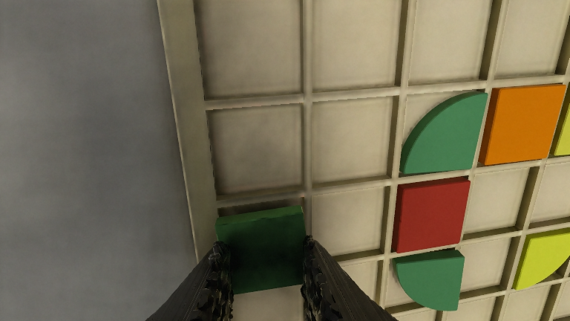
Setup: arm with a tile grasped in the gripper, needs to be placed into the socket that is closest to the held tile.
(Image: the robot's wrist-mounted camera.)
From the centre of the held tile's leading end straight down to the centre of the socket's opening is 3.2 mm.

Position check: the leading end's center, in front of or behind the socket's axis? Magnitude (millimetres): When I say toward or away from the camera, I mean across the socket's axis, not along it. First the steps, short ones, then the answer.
Leading end at (265, 246), socket at (264, 239)
Gap along the axis ≈ 3.2 mm
Pushed straight in, it lands at (264, 240)
Its miss has a component of 0.8 px away from the viewer
Scale that way ≈ 2.61 px/mm
Offset = 0.8 / 2.61 = 0.3 mm
Answer: 0.3 mm behind
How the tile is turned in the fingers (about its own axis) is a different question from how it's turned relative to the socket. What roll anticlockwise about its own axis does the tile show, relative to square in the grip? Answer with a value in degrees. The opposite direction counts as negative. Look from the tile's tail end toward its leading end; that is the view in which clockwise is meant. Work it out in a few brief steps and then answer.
Across its leading end, its midline runs from (225, 252) to (306, 240)
Square in the fingers, that would run from (224, 247) to (306, 245)
So it's rolled about 8° anticlockwise
Answer: 8
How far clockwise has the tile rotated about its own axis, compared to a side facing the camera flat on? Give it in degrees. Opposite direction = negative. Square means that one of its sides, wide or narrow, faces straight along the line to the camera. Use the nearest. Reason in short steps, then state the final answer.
Across its leading end, its midline runs from (225, 252) to (306, 240)
Square to the camera, that would run from (224, 246) to (306, 245)
So it's rolled about 9° anticlockwise
Answer: -9
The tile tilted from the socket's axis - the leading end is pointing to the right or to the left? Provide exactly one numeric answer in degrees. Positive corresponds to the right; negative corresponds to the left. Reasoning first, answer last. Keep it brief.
Leading end at (265, 246)
10 mm back along its center line: (265, 267)
If it were straight, that would be at (270, 266)
The difference has a component of 5.0 px to the left
At about 3.54 px/mm, that's 5.0 / 3.54 = 1.4 mm
Its tail end leans asin(1.4 / 10) = 8° that way, so its leading end points to the right
Answer: 8
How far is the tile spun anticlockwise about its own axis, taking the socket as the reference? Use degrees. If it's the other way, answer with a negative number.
6
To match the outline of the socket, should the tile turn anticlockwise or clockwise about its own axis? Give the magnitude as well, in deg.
6° clockwise
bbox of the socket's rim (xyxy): [216, 196, 305, 281]
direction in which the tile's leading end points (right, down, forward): [-0.06, -0.34, 0.94]
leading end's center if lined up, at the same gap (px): (265, 245)
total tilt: 8°
